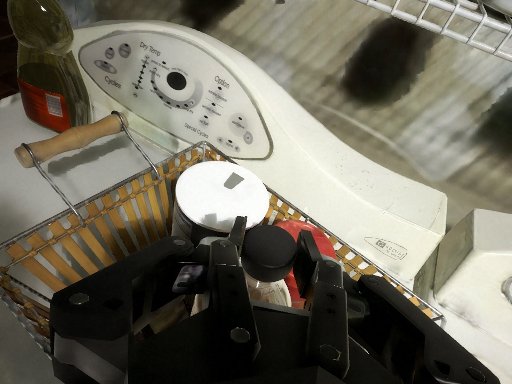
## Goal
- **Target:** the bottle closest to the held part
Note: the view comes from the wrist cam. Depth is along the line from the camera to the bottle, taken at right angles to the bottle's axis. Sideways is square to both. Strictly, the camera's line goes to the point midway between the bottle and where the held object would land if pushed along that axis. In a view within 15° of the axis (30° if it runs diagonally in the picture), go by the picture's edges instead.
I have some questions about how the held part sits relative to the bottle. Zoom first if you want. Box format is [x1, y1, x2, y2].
[200, 240, 300, 340]
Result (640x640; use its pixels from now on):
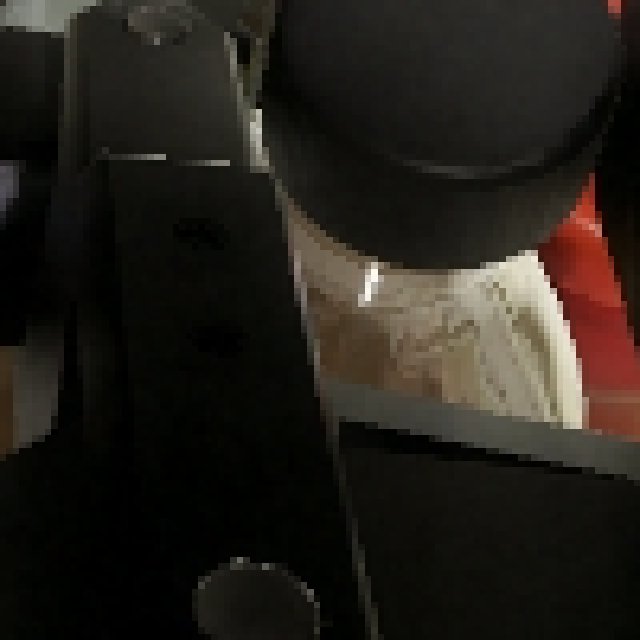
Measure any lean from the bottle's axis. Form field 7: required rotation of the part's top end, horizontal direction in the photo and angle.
Right, 6°
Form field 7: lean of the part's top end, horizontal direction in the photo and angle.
Left, 6°
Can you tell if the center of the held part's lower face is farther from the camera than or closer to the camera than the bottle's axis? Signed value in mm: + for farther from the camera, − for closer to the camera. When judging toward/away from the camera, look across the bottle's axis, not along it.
-7
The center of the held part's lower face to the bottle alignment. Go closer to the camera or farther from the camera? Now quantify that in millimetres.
Farther, 7 mm
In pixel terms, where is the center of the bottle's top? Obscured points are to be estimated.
(397, 149)
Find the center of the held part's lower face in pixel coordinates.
(428, 122)
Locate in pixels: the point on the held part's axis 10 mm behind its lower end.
(448, 54)
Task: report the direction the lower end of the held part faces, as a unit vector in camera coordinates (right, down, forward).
[-0.15, 0.71, 0.69]
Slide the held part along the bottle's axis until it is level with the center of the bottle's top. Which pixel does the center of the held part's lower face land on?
(384, 210)
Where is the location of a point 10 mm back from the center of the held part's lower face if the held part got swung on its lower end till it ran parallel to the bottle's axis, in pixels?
(460, 57)
